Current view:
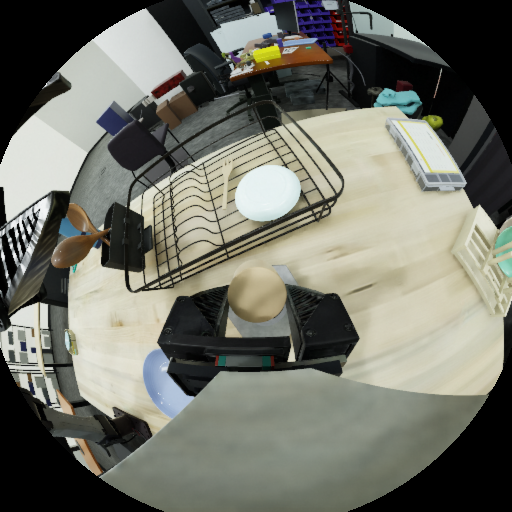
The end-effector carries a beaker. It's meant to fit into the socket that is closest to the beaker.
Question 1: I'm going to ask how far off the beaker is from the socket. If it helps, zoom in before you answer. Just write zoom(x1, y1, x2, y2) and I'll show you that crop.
zoom(170, 200, 320, 350)
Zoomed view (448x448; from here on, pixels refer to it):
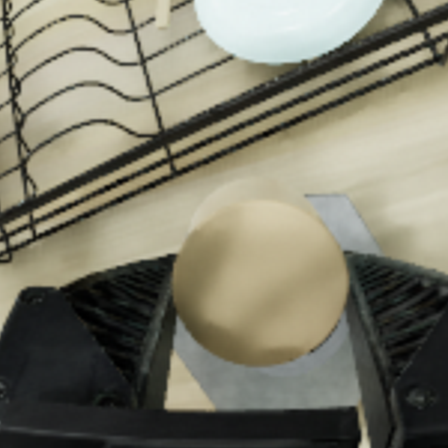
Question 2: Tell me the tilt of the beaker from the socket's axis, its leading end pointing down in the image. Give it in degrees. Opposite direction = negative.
-8
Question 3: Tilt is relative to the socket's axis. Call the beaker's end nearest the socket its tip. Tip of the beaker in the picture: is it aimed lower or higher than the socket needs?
higher
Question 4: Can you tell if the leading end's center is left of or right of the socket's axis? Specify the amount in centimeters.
Left, 1.3 cm
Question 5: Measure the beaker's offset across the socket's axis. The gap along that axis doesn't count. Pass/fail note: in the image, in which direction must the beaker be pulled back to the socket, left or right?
Right
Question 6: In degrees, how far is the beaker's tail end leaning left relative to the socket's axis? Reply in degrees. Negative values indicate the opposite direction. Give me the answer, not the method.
-1
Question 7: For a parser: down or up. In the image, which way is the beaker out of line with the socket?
up
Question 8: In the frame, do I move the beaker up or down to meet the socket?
down
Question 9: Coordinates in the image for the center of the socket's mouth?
(285, 312)
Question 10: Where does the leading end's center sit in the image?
(256, 245)
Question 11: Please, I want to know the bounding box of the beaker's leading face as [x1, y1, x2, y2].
[187, 177, 324, 308]
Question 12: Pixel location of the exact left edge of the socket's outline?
(216, 312)
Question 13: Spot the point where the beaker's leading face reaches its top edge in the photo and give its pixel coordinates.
(256, 176)
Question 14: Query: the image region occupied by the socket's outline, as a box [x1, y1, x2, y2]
[217, 246, 351, 375]
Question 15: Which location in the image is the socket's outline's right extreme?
(352, 311)
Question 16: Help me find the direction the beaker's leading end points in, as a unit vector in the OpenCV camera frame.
[-0.03, -0.11, 0.99]
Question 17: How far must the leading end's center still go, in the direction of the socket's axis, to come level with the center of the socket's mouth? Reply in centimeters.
Can't tell exactly when looking along the axis: roughly 0.3 to 3 cm. A look from the side would help.
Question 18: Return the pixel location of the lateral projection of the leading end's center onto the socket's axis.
(287, 319)
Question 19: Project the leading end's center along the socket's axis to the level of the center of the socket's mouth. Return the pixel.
(255, 241)
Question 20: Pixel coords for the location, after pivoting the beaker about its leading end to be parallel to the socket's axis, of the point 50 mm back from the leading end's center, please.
(258, 260)
